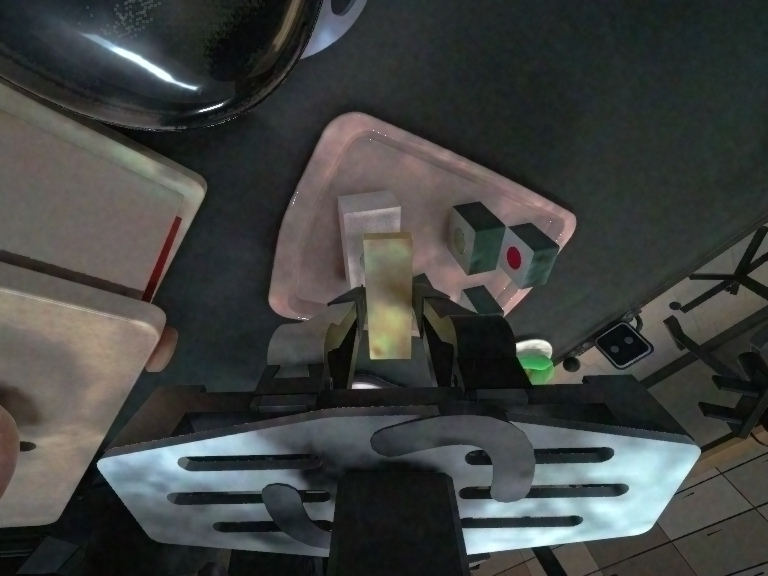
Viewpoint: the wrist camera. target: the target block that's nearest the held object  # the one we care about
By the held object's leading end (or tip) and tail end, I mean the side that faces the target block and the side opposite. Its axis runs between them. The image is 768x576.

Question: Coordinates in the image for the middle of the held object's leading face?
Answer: (389, 296)
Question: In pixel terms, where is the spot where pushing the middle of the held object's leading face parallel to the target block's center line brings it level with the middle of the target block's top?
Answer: (374, 259)
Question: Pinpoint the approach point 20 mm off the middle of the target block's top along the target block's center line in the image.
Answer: (382, 279)
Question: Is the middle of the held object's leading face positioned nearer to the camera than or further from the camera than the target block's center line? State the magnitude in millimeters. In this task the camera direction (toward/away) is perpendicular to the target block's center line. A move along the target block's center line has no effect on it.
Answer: Nearer, 0.3 mm
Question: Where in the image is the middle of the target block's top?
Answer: (374, 260)
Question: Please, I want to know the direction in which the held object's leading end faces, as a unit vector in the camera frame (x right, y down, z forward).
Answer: [0.01, -0.48, 0.88]
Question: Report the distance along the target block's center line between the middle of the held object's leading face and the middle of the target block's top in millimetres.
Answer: 35.9 mm
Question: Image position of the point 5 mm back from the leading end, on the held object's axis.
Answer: (389, 300)
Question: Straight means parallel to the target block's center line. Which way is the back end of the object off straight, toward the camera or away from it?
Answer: Toward the camera, by 17°.
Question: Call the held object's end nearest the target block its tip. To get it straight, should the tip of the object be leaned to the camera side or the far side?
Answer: Lean it 17° to the camera side.
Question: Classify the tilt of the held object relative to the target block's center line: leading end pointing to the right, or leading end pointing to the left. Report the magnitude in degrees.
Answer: Right, 10°
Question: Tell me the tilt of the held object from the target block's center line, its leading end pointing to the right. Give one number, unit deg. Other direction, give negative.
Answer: 10
